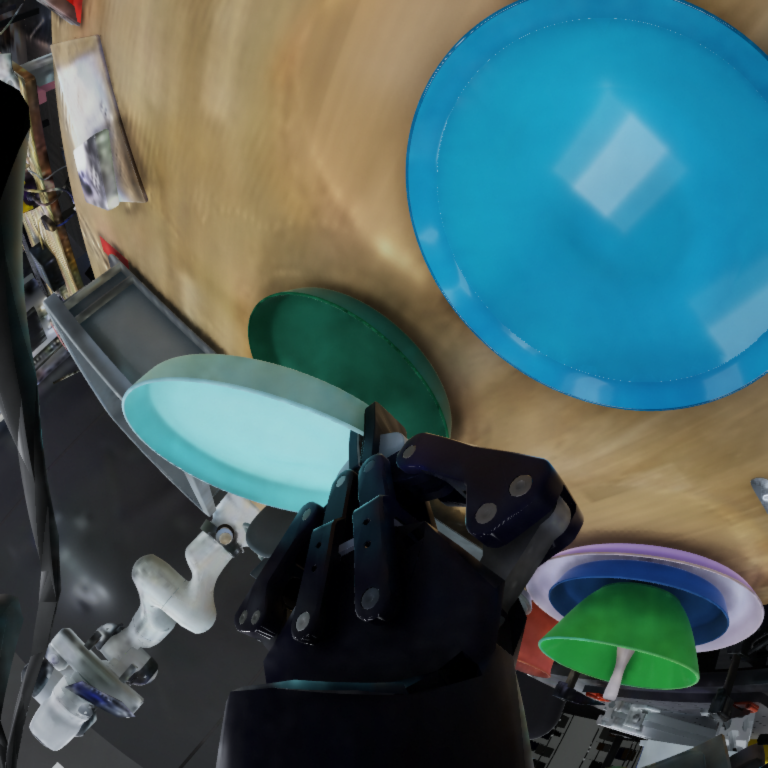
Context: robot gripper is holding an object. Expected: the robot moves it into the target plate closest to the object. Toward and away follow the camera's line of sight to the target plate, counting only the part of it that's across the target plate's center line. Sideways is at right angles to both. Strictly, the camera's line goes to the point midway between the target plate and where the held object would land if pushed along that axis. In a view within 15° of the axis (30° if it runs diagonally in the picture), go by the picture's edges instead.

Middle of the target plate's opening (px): [337, 399]
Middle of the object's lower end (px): [274, 437]
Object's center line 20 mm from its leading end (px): [265, 466]
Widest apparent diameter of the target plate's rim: 241 px
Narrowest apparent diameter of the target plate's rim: 119 px
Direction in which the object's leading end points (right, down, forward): [0.15, -0.82, 0.55]
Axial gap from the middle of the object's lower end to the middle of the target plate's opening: 63.1 mm
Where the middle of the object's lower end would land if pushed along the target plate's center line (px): [333, 373]
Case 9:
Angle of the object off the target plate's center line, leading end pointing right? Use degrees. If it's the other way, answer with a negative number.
-23.6
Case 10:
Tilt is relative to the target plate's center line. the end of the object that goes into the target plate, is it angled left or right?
left
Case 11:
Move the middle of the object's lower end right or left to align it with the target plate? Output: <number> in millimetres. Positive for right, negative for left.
14.7
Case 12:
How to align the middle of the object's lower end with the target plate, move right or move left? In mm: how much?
Right, 14.7 mm
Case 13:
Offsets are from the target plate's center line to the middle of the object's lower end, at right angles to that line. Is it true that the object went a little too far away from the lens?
No
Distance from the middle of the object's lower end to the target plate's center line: 29.6 mm
